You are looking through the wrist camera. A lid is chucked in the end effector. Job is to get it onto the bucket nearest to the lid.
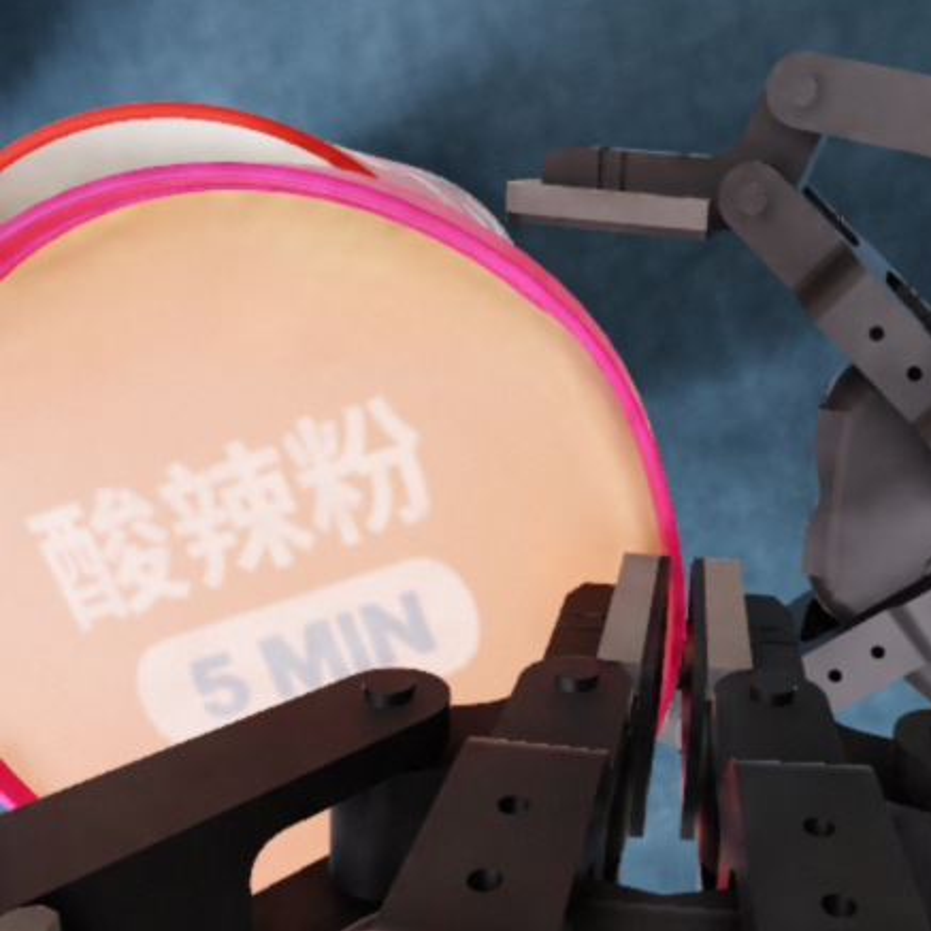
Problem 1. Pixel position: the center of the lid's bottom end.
x=302, y=560
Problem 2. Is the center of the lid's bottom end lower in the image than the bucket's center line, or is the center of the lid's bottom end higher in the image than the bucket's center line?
Lower
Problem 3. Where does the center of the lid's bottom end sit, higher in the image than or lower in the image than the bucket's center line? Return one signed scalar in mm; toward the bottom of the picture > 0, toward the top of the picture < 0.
13.6
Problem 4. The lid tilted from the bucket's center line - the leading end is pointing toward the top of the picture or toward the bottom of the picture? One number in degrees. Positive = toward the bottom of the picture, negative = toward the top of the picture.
1
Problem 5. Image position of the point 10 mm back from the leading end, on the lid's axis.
x=279, y=584
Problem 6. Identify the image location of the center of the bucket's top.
x=194, y=437
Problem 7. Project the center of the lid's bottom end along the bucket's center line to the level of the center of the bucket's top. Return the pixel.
x=346, y=512
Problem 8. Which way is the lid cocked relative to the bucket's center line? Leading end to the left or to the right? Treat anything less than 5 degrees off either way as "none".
none
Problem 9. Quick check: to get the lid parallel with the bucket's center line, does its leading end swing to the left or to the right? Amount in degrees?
0 degrees
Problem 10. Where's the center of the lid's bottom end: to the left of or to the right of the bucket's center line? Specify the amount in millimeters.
25.5 mm right
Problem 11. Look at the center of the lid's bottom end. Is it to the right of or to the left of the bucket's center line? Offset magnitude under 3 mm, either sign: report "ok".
Right
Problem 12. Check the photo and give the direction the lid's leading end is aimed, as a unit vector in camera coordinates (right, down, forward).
[0.01, -0.24, 0.97]
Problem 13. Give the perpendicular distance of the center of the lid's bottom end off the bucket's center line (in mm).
28.9
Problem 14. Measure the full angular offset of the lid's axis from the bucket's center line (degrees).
2
